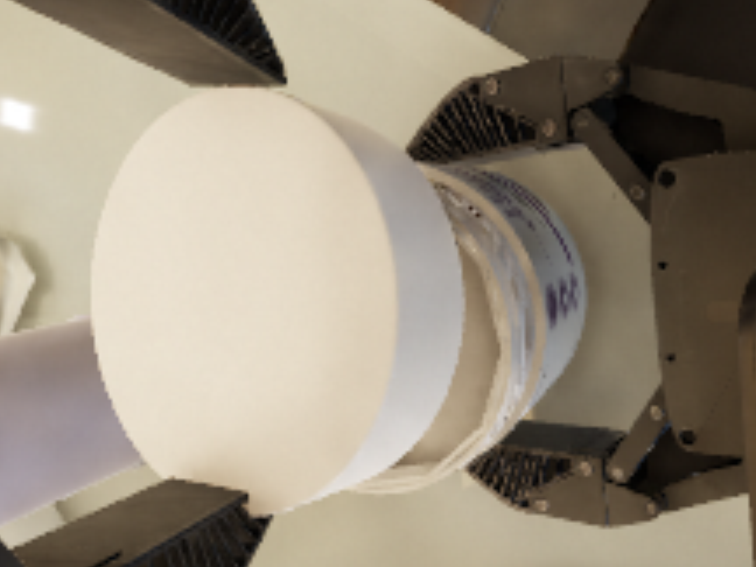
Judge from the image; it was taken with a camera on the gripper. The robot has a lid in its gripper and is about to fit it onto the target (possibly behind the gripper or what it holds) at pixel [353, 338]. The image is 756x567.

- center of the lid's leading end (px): [303, 302]
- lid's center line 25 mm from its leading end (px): [226, 303]
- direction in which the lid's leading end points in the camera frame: [0.43, -0.04, 0.90]
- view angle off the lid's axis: 44°
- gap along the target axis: 10.1 mm
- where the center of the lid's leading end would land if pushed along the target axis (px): [324, 296]
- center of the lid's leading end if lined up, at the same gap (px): [333, 346]
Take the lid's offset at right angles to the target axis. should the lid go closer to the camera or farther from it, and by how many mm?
closer to the camera, 4.6 mm
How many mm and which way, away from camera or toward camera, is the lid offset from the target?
4.6 mm away from the camera.
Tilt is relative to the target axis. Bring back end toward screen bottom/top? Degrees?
Toward screen bottom, 10°
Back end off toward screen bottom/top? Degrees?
Toward screen top, 10°
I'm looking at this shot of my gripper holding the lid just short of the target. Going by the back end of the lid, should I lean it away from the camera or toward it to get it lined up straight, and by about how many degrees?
Toward the camera, 6°
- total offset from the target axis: 14.7 mm
